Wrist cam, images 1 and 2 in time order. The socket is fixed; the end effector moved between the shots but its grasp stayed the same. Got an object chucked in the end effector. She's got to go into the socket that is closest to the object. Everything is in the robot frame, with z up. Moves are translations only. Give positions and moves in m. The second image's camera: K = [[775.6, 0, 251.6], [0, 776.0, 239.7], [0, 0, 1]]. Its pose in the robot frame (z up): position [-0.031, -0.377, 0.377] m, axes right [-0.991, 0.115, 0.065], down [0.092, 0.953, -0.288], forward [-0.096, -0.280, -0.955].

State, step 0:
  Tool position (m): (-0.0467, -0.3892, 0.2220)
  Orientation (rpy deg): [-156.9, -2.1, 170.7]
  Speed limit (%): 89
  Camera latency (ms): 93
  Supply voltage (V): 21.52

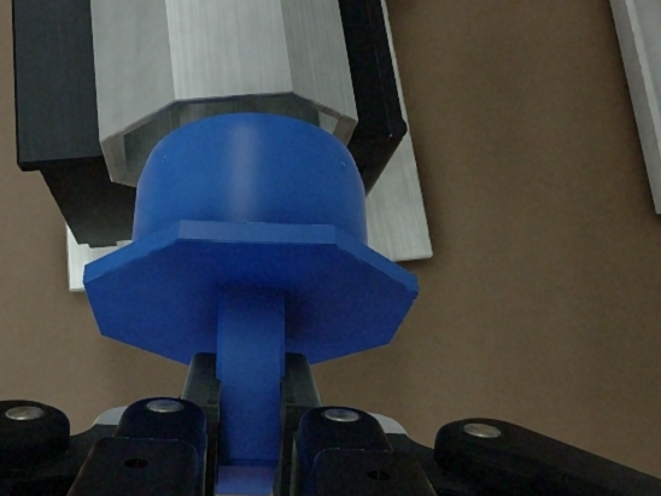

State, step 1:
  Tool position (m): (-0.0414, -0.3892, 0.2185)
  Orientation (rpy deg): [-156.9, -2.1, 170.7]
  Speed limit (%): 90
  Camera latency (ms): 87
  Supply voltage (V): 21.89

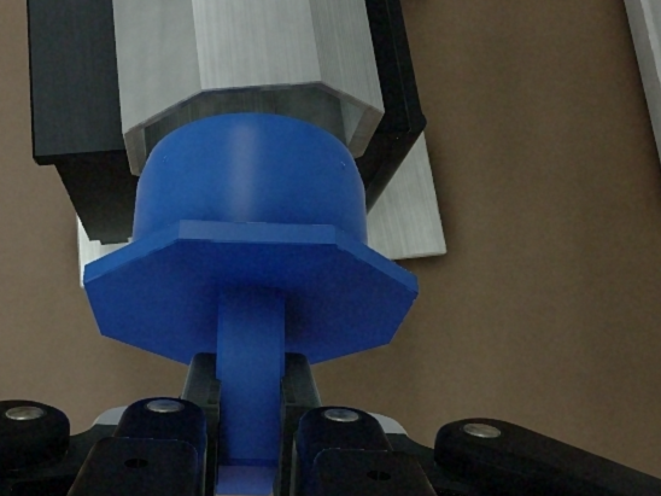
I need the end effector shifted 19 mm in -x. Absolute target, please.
(-0.0604, -0.3892, 0.2185)

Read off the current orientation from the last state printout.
[-156.9, -2.1, 170.7]

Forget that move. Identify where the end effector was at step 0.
(-0.0467, -0.3892, 0.2220)
